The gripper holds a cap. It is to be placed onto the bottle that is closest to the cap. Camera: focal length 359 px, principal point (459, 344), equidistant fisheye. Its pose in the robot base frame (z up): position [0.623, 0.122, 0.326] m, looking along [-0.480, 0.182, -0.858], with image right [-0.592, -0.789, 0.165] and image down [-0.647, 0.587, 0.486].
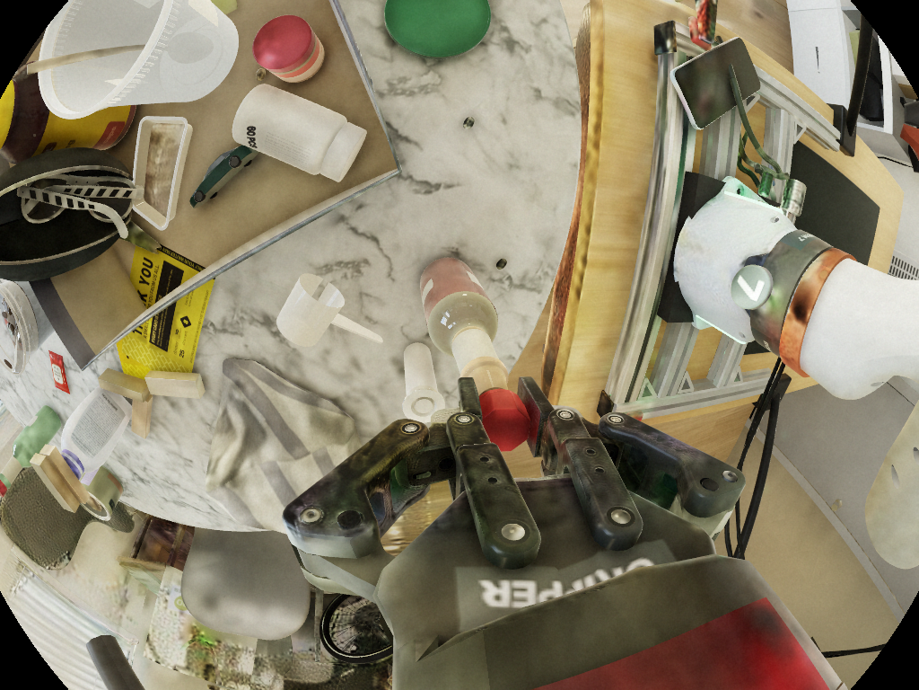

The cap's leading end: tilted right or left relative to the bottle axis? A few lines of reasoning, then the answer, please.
Leading end at (497, 411)
10 mm back along its center line: (501, 424)
If it were straight, that would be at (503, 425)
The difference has a component of 1.4 px left
At about 2.35 px/mm, that's 1.4 / 2.35 = 0.6 mm
Its back end leans asin(0.6 / 10) = 3° that way, so its leading end points right
So: Right
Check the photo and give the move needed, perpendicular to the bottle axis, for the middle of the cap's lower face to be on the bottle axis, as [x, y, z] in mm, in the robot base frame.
[-7.9, 2.7, 0.0]
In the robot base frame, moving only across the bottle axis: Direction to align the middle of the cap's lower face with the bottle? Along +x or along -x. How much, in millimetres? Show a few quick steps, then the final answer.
Move right ≈ -0.2 mm, along [-0.30, -0.95, 0.00]
Move farther from the camera ≈ 8.3 mm, along [-0.95, 0.30, 0.00]
x: -0.2 × -0.3 + 8.3 × -0.95 = -7.8 mm
So: 7.8 mm -x
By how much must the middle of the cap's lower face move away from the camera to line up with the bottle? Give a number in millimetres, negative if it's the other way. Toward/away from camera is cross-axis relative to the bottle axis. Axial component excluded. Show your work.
Leading end at (497, 411), bottle at (493, 401)
Gap along the axis ≈ 16.5 mm
Pushed straight on, it lands at (488, 389)
Its miss has a component of 12.9 px closer to the camera
Scale that way ≈ 1.55 px/mm
Offset = 12.9 / 1.55 = 8.3 mm
So: 8.3
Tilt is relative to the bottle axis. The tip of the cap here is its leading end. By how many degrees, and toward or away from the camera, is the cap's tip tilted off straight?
6 degrees, away from the camera.
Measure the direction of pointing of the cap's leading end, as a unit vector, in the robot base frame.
[-0.11, -0.03, -0.99]
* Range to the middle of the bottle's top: 18.0 cm
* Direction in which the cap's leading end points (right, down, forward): [-0.08, -0.43, 0.90]
